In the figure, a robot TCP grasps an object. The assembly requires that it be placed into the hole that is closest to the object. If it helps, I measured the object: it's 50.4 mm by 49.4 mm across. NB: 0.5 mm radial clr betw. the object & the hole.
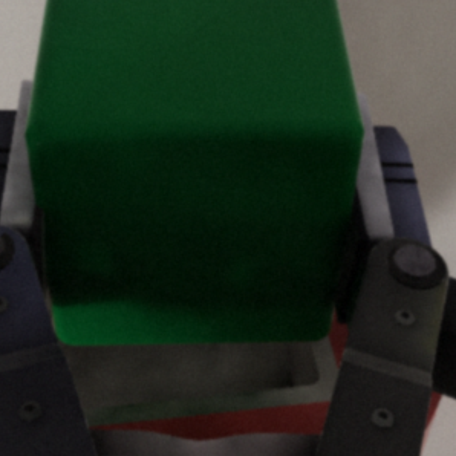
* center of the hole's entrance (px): [174, 294]
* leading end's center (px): [191, 246]
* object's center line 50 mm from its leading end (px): [192, 32]
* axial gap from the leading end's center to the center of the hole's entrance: 13.1 mm
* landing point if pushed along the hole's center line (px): [190, 290]
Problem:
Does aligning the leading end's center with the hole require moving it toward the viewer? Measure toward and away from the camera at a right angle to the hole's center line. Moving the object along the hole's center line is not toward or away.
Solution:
yes
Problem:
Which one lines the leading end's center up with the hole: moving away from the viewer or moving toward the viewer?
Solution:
toward
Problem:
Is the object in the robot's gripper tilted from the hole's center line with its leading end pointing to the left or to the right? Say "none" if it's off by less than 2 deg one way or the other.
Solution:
none
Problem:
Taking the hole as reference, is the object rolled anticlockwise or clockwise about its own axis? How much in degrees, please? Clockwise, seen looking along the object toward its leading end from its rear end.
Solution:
clockwise, 7 deg
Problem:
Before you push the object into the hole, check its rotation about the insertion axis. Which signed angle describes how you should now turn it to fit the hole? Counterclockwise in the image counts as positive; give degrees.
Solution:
+7°
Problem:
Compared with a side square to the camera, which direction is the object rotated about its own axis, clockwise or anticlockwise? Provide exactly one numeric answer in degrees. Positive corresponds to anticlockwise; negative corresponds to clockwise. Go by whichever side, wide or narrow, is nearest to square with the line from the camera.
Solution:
1
